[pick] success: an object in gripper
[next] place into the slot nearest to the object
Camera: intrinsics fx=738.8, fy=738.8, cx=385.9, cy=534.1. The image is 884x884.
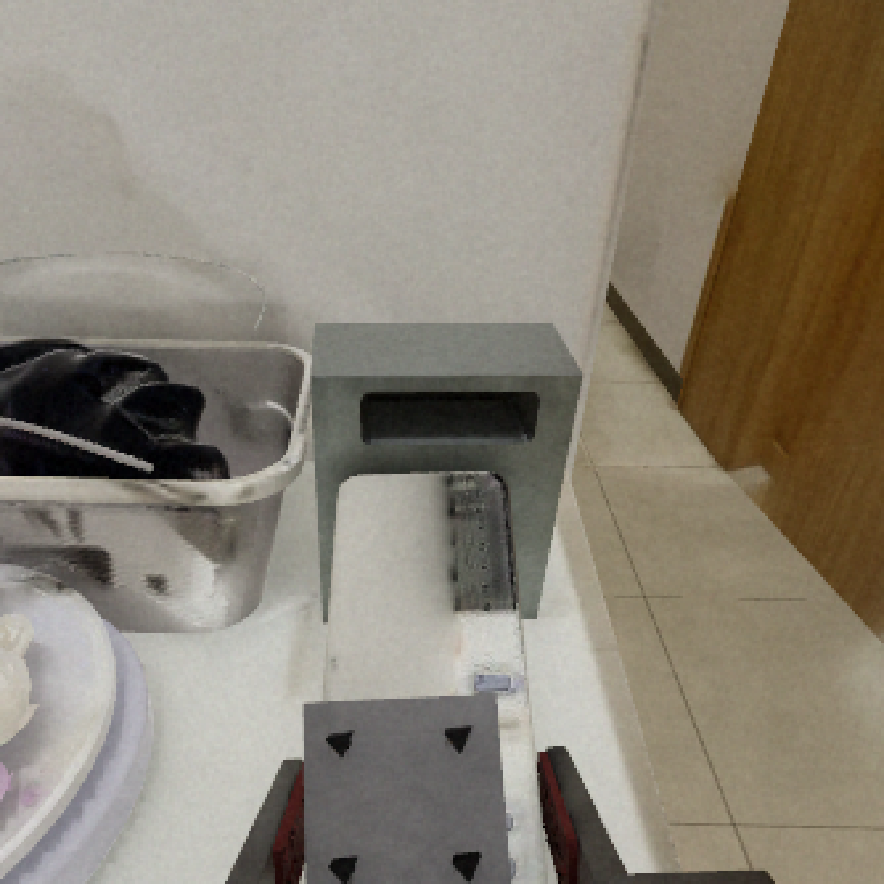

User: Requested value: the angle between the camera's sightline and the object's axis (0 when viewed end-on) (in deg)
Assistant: 54°
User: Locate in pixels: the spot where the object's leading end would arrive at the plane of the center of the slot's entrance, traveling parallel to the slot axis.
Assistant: x=421, y=475
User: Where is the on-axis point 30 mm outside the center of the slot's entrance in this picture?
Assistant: x=461, y=469
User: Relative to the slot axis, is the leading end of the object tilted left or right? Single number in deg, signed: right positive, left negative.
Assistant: 7
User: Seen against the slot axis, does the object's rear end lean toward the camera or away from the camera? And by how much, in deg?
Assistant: Away, 20°
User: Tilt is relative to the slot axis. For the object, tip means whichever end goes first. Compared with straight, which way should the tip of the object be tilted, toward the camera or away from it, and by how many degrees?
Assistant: Away from the camera, 20°
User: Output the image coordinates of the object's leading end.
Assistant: x=423, y=484
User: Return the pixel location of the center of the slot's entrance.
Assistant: x=449, y=418
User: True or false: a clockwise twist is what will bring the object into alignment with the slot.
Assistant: True
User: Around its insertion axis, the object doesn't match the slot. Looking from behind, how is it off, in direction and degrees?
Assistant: Counter-clockwise by 6°
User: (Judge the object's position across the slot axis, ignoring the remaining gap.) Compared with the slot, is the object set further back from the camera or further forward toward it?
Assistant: Further back
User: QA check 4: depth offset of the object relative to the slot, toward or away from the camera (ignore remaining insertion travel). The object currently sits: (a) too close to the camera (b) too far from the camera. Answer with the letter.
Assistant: b
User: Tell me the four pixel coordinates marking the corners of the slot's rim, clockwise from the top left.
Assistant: x=360, y=392, x=541, y=391, x=533, y=443, x=360, y=444
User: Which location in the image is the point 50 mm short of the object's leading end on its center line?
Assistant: x=425, y=624
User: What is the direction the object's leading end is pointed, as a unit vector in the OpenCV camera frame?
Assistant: [0.01, -0.85, 0.53]
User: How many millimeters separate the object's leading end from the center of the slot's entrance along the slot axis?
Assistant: 5 mm
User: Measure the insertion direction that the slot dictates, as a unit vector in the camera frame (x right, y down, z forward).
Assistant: [-0.04, -0.60, 0.80]
